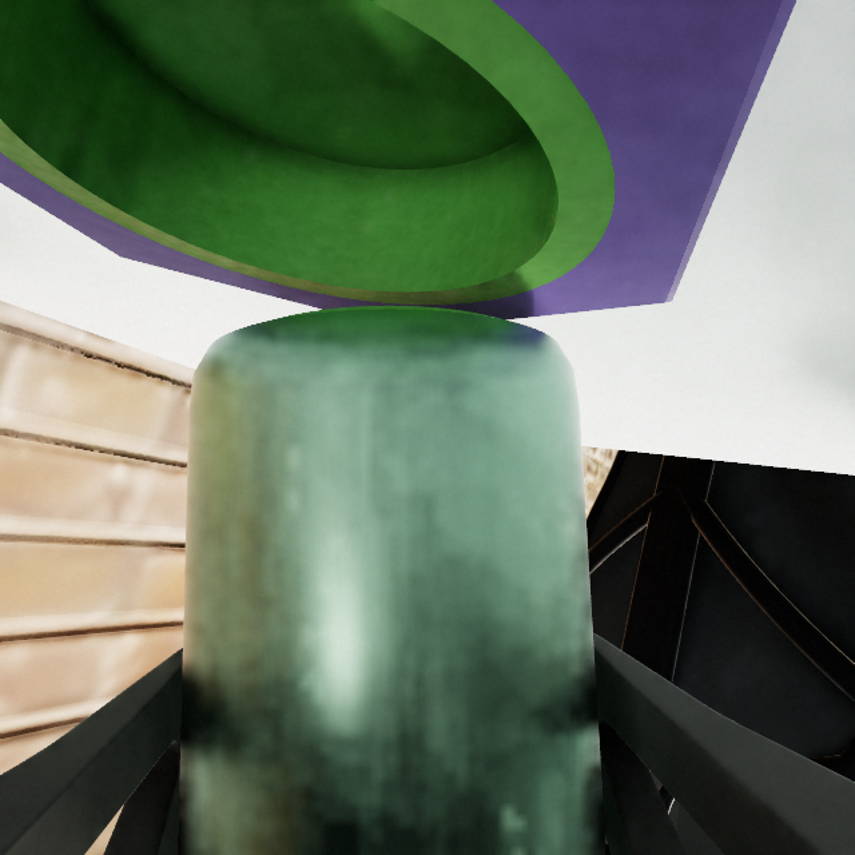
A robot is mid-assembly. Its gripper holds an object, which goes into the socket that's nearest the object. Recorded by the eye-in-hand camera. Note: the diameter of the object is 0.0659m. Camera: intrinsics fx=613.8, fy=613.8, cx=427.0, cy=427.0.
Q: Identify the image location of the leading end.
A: x=386, y=353
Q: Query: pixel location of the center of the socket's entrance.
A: x=284, y=186
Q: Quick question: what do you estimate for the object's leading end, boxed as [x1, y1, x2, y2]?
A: [214, 297, 552, 385]
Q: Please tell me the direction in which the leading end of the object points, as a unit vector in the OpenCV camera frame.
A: [-0.03, -0.99, 0.13]
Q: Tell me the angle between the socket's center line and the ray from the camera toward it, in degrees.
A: 65
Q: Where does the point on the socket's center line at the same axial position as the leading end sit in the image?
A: x=266, y=265
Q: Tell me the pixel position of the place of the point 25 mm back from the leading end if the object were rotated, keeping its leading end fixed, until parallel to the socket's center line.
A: x=360, y=490
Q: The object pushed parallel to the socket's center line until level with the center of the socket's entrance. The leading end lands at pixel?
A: x=398, y=296
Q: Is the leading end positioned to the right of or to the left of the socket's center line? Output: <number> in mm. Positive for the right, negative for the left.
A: +19.6
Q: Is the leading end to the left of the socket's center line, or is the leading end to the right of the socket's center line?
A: Right
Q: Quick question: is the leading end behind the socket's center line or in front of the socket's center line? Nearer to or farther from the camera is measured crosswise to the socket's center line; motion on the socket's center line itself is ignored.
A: Behind
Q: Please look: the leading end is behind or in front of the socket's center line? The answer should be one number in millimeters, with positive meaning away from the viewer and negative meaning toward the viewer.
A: +30.9
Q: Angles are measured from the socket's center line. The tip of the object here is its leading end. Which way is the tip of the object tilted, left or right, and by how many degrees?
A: Left, 12 degrees
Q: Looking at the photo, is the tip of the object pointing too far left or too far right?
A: It's pointing too far left.
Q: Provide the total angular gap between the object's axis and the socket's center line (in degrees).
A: 12
